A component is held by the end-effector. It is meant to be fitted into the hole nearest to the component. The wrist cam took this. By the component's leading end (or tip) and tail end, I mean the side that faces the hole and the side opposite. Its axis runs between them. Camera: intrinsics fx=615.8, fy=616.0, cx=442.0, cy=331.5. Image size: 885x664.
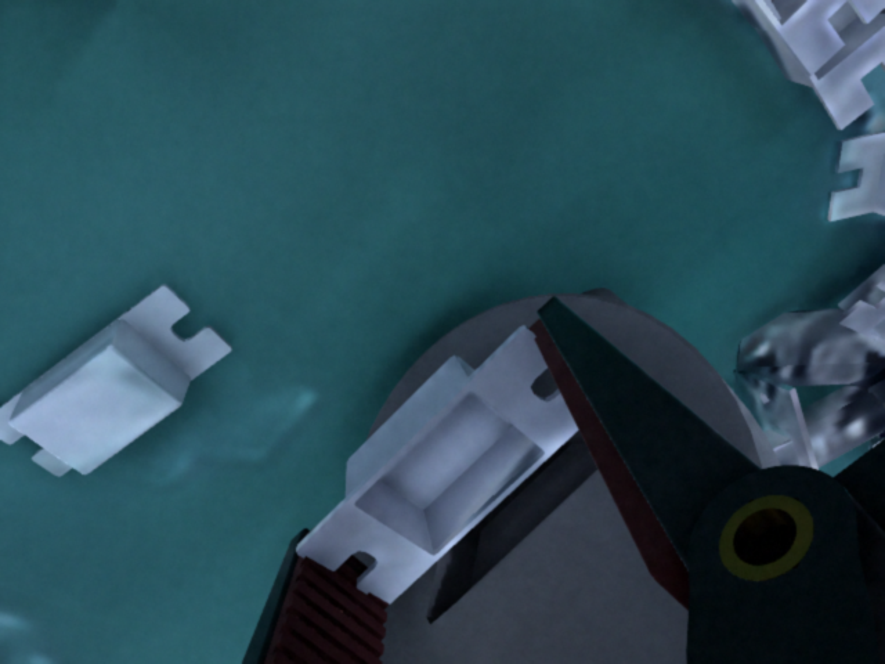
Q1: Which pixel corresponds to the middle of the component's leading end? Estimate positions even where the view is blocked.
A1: [485, 488]

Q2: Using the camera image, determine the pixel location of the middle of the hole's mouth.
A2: [511, 502]

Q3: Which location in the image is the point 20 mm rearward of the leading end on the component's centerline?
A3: [417, 435]

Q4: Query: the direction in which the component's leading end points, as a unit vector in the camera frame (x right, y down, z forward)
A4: [0.70, 0.62, 0.36]

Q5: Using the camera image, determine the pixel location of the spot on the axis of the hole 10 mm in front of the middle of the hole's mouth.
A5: [486, 493]

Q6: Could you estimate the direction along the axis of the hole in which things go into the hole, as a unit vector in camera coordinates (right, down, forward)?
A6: [0.59, 0.38, 0.71]

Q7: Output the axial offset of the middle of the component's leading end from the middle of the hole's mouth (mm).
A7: 8.5 mm

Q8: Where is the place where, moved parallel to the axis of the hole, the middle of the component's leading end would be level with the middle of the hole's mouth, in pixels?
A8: [506, 496]

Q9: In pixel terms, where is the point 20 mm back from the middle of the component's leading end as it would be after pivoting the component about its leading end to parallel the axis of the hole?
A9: [427, 467]

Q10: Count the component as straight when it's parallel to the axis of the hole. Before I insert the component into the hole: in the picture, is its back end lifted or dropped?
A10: Lifted

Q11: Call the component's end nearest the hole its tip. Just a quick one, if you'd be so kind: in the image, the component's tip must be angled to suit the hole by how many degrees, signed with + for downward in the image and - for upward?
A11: -15°

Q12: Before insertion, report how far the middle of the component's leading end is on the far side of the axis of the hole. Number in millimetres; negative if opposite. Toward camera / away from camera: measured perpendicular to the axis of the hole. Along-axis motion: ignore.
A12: 1.6

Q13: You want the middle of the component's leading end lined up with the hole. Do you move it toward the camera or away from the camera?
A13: Toward

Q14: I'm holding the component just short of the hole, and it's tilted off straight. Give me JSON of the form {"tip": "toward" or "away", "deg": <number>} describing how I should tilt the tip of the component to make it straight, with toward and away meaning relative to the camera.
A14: {"tip": "away", "deg": 21}

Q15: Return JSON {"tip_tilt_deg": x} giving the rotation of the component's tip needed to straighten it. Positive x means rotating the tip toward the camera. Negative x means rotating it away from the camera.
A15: {"tip_tilt_deg": -21}

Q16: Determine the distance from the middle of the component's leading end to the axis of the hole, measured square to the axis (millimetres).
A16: 1.8 mm
